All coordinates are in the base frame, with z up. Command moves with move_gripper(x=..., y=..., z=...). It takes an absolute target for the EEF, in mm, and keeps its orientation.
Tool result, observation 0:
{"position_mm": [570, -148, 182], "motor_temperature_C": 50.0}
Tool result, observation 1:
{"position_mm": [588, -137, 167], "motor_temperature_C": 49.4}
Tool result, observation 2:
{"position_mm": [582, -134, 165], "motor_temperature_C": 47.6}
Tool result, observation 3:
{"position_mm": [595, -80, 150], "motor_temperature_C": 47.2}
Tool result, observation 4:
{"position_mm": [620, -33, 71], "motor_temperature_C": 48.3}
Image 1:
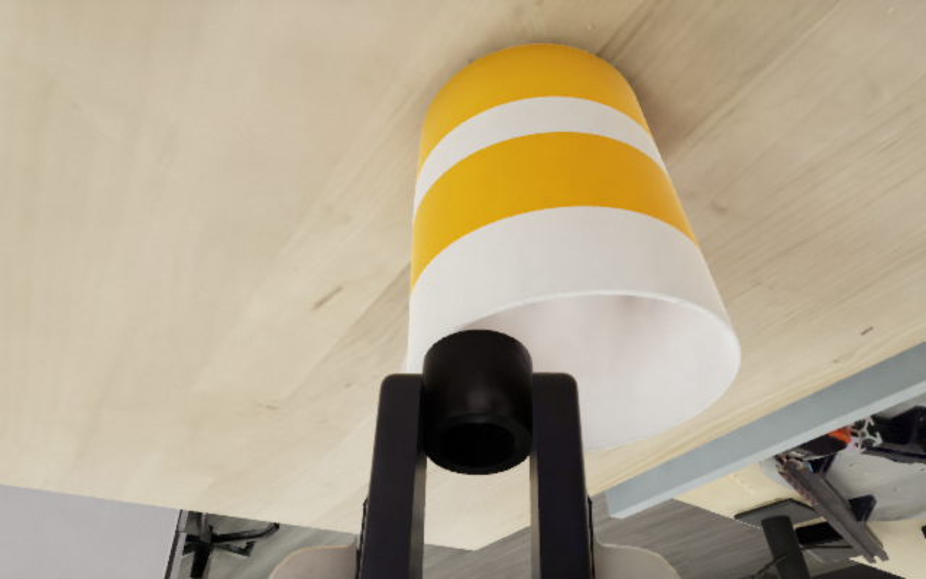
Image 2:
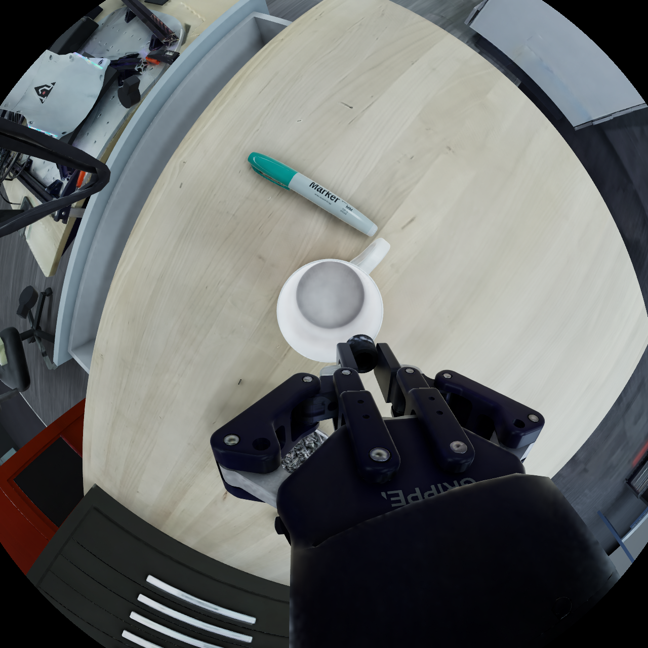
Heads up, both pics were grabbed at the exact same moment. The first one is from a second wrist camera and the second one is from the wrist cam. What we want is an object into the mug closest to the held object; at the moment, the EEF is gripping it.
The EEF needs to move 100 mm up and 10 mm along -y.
move_gripper(x=620, y=-43, z=171)

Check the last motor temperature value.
48.3 C

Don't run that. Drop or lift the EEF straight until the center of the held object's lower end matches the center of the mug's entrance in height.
move_gripper(x=620, y=-33, z=65)
